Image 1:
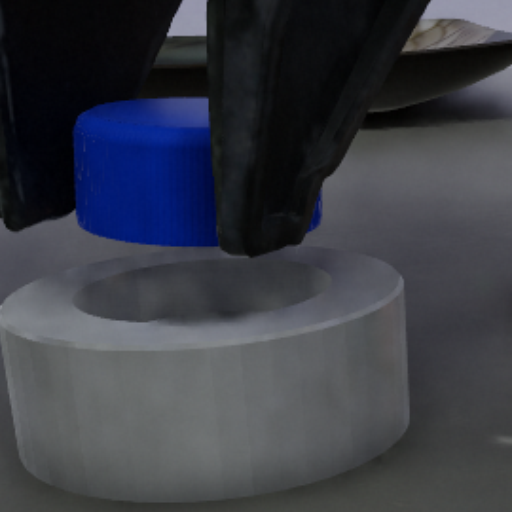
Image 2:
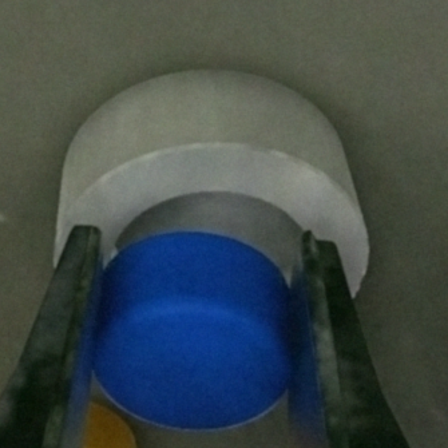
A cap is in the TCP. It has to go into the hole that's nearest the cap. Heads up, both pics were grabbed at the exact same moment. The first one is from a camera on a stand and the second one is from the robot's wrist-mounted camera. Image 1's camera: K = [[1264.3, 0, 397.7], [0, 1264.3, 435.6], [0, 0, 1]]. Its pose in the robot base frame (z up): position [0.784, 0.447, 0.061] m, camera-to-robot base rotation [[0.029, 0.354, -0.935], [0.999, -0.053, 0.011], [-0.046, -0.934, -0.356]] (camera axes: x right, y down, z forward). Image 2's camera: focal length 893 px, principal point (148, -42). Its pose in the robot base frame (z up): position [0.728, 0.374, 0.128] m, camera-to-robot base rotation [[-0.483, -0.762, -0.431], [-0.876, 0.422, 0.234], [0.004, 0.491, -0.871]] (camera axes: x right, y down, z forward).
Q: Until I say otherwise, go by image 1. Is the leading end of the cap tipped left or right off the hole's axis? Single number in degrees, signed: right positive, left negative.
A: -4

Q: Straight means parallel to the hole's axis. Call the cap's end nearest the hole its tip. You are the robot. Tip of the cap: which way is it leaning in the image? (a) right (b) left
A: b

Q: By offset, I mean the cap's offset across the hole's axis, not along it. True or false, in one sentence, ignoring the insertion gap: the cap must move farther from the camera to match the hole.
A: True, it must move farther from the camera.

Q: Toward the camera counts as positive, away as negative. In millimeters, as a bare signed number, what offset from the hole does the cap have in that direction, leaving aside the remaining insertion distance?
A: 5.3

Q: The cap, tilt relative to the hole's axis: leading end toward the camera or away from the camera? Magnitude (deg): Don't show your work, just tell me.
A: 2° away

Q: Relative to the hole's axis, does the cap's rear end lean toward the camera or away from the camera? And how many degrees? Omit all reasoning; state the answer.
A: 2° toward
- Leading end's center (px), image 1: (200, 218)
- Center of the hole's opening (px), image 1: (203, 287)
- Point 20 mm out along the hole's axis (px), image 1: (188, 137)
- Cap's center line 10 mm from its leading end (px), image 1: (198, 140)
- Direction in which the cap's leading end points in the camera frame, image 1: [-0.03, 0.93, 0.37]
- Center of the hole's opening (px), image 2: (211, 265)
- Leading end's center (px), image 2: (193, 299)
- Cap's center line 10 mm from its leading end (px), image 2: (191, 354)
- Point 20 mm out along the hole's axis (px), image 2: (219, 368)
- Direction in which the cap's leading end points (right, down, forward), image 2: [0.07, -0.50, 0.86]
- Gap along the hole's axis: 10.4 mm
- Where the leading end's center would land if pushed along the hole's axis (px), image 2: (190, 249)
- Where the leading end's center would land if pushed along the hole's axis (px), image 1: (208, 296)

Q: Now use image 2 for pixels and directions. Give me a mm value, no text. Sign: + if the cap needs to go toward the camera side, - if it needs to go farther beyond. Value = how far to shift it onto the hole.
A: -4.2

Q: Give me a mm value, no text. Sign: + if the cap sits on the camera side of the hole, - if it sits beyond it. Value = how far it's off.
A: 4.2
